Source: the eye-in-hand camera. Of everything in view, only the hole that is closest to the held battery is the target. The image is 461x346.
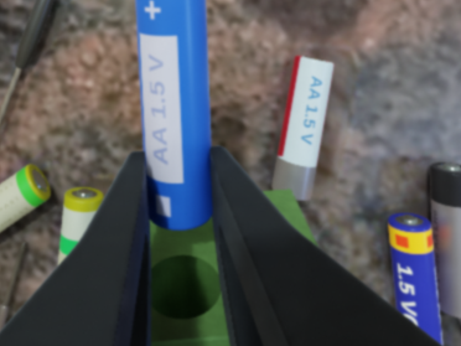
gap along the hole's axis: 18.5 mm
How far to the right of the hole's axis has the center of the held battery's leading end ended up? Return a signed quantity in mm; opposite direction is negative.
0.3
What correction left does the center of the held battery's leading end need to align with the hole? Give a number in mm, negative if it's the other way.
0.3
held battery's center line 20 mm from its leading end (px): x=176, y=121
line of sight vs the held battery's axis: 59 degrees
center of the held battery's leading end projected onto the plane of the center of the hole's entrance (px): x=184, y=286
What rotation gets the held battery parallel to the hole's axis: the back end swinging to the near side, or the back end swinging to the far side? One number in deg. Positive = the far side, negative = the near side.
-7
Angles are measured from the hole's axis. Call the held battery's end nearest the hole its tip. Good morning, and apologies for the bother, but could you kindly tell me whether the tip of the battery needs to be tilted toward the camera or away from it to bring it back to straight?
Away
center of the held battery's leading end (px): x=180, y=213
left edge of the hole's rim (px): x=143, y=286
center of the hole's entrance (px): x=182, y=284
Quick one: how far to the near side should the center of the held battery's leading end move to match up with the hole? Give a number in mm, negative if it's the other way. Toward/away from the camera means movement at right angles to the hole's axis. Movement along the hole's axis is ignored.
-0.5
